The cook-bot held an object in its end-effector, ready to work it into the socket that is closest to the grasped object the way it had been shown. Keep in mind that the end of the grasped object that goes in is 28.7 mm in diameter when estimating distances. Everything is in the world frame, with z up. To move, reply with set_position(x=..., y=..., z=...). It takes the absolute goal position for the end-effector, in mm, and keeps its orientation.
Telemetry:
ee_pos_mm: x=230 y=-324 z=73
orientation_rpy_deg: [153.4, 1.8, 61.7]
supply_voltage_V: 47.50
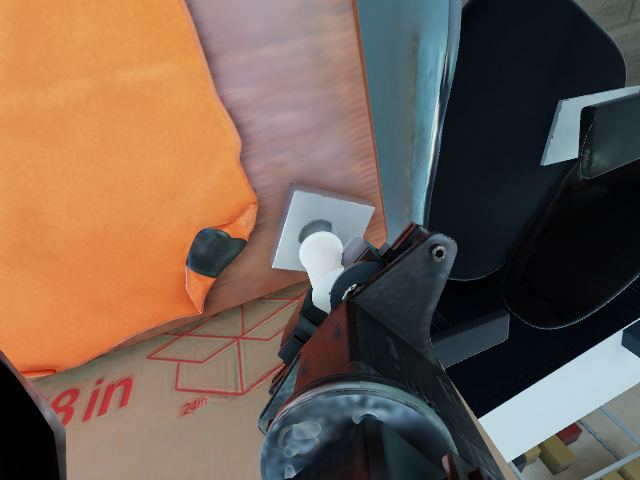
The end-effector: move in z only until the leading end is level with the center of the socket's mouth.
set_position(x=230, y=-324, z=46)
